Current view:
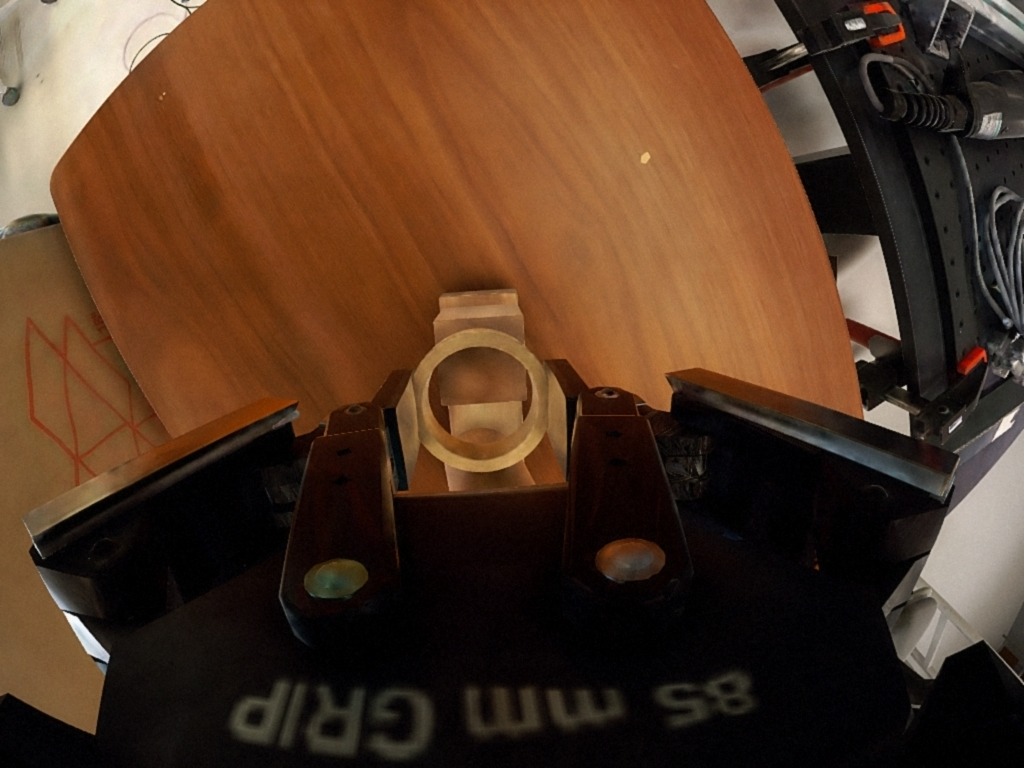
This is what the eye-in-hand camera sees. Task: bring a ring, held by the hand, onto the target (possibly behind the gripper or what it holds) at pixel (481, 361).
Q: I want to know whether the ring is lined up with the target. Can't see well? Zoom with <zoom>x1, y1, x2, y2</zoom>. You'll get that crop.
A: <zoom>330, 240, 580, 490</zoom>
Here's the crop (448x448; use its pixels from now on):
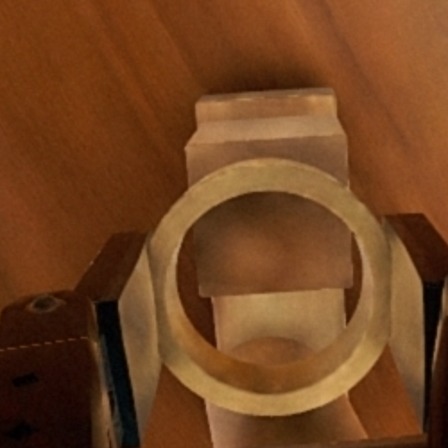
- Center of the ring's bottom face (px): [269, 275]
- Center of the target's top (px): [270, 218]
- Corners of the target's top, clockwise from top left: [183, 144], [346, 132], [354, 288], [199, 299]
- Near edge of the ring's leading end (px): [273, 157]
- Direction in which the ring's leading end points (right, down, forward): [-0.07, -0.18, 0.98]
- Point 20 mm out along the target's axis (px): [269, 251]

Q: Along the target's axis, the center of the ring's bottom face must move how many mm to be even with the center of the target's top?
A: Unclear when looking along the axis: roughly 0 to 13 mm. A side view would settle it.
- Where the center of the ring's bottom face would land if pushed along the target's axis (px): [269, 265]

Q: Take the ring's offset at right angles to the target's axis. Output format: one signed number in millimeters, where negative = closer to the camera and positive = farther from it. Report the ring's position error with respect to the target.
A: 8.8

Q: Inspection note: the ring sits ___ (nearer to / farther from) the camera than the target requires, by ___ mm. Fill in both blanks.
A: Farther from, 8.8 mm

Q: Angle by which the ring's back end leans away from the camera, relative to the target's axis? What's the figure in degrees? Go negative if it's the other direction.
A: -6.9

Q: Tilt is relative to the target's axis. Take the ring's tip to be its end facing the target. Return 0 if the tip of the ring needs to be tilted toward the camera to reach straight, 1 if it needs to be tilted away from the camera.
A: 0
